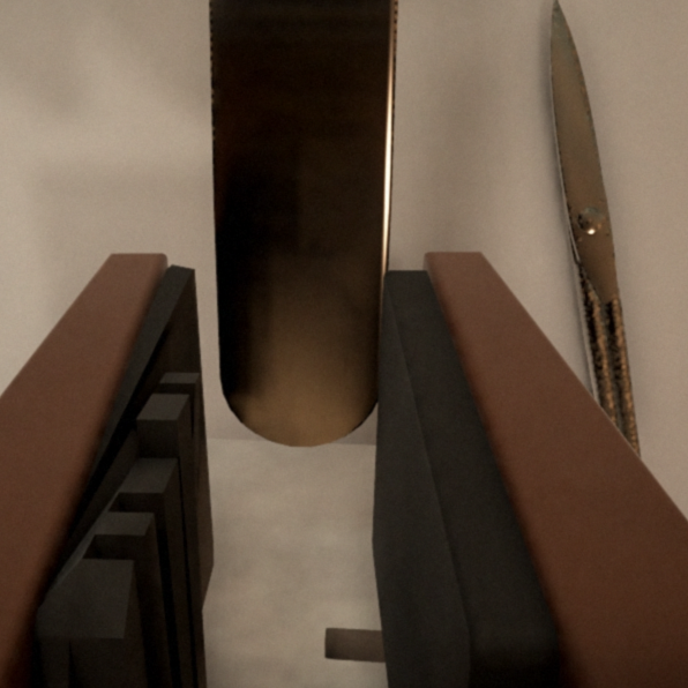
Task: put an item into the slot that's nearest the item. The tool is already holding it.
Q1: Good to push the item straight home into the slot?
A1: Not yet. Turn the item 2° clockwise, as seen from its tail end. Shift the item 9.4 mm right and 2.7 mm toward the camera. Then slide it straight in.
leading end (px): (300, 439)
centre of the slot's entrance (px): (407, 647)
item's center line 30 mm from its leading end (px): (303, 55)
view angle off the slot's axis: 44°
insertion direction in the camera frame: [0.02, 0.91, 0.42]
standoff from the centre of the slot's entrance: 18.7 mm
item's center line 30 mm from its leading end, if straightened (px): (301, 55)
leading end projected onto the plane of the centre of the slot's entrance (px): (300, 616)
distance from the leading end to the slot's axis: 9.7 mm
